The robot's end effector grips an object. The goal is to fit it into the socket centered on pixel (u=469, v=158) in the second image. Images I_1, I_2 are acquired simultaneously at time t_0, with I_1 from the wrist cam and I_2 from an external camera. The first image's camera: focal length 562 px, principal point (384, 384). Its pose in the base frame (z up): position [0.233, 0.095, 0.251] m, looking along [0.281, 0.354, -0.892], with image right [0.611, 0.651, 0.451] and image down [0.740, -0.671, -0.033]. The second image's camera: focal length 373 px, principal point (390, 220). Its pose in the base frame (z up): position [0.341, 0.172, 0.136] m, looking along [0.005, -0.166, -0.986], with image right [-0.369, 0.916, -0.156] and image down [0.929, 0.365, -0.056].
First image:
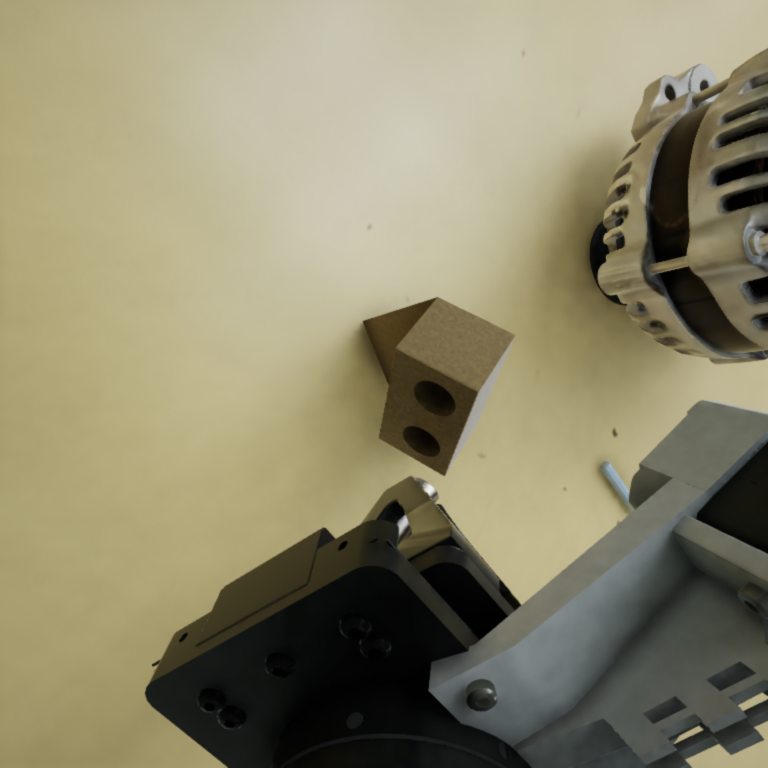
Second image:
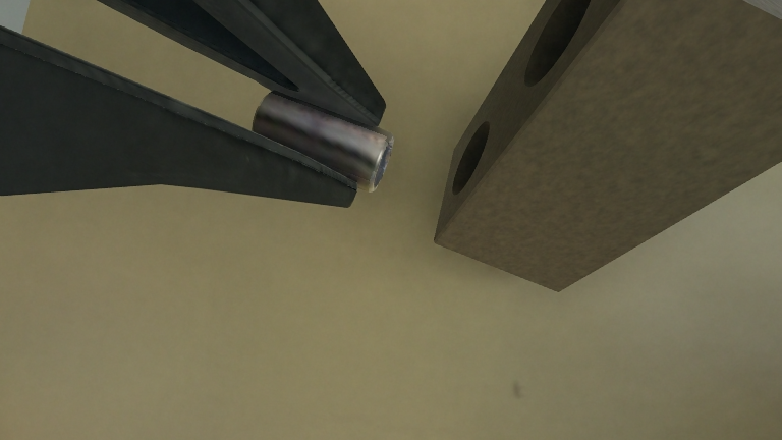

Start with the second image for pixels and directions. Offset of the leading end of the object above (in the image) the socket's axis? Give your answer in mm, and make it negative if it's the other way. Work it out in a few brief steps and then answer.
Leading end at (383, 164), socket at (469, 158)
Gap along the axis ≈ 17.1 mm
Pushed straight in, it lands at (463, 196)
Its miss has a component of 37.7 px down in the image
Scale that way ≈ 4.87 px/mm
Offset = 37.7 / 4.87 = 7.7 mm
=> -7.7
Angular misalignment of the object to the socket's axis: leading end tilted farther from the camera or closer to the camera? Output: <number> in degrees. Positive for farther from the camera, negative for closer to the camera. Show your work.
If it were straight, the object would be seen about 89° from end-on
It's seen about 98° from end-on
Its back end leans 98 - 89 = 9° farther from the camera, so its leading end points closer to the camera
=> -9
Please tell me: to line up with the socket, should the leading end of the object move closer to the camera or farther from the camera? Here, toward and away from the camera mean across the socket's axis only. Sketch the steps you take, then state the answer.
The second image: leading end at (383, 164), socket at (469, 158)
The first image: leading end at (426, 487), socket at (421, 441)
Let g be the gap along the axis, d the offset away from the second image's camera, and s the offset downward in the second image
s ≈ 7.7 mm
In the second image it looks 14.8 mm out along the axis: 0.98 g + 0.22 d - 0.01 s = 14.8
In the first image it looks 11.4 mm across the axis (right is positive): -0.62 d + 0.79 s = 11.4
Solving: g = 17.1 mm, d = -8.6 mm
=> farther
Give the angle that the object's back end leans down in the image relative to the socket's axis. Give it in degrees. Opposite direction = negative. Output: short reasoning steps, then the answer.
Leading end at (383, 164)
20 mm back along its center line: (290, 128)
If it were straight, that would be at (286, 124)
The difference has a component of 3.1 px down in the image
At about 5.18 px/mm, that's 3.1 / 5.18 = 0.6 mm
Its back end leans asin(0.6 / 20) = 2° that way, so its leading end points up in the image
=> 2
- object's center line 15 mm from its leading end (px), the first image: (403, 518)
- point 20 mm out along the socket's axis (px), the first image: (396, 478)
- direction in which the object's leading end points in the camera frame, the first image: [0.60, -0.67, 0.44]
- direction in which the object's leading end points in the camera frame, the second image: [0.93, 0.37, -0.07]
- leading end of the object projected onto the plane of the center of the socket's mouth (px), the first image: (446, 455)
